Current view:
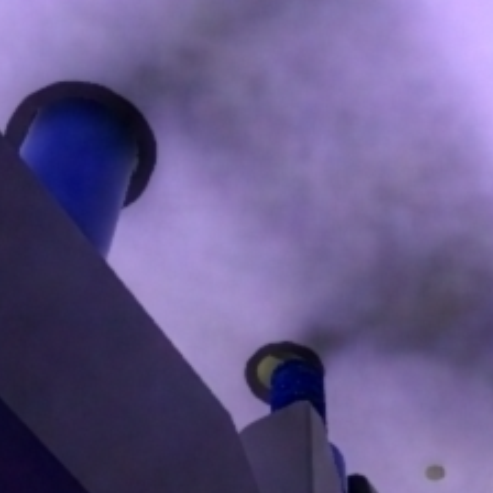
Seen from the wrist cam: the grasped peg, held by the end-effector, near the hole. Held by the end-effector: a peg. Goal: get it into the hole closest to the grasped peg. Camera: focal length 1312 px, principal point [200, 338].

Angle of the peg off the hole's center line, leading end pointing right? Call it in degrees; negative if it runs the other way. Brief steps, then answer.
Leading end at [297, 378]
10 mm back along its center line: [298, 419]
If it were straight, that would be at [295, 418]
The difference has a component of 3.6 px right
At about 6.74 px/mm, that's 3.6 / 6.74 = 0.5 mm
Its back end leans asin(0.5 / 10) = 3° that way, so its leading end points left
Answer: -3
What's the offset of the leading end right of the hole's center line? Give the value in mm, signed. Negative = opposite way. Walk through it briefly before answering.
Leading end at [297, 378], hole at [284, 374]
Gap along the axis ≈ 5.4 mm
Pushed straight in, it lands at [298, 357]
Its miss has a component of 13.0 px right
Scale that way ≈ 6.3 px/mm
Offset = 13.0 / 6.3 = 2.1 mm
Answer: 2.1
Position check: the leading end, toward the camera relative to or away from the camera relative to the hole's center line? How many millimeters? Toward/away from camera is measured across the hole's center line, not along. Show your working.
Leading end at [297, 378], hole at [284, 374]
Gap along the axis ≈ 5.4 mm
Pushed straight in, it lands at [298, 357]
Its miss has a component of 17.5 px toward the camera
Scale that way ≈ 5.07 px/mm
Offset = 17.5 / 5.07 = 3.5 mm
Answer: toward, 3.5 mm
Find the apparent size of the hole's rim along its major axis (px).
55 px
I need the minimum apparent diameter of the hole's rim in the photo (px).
44 px
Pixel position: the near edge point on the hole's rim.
[285, 352]
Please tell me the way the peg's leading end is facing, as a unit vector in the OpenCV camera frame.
[0.04, -0.59, 0.80]
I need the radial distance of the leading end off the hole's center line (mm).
4.0 mm
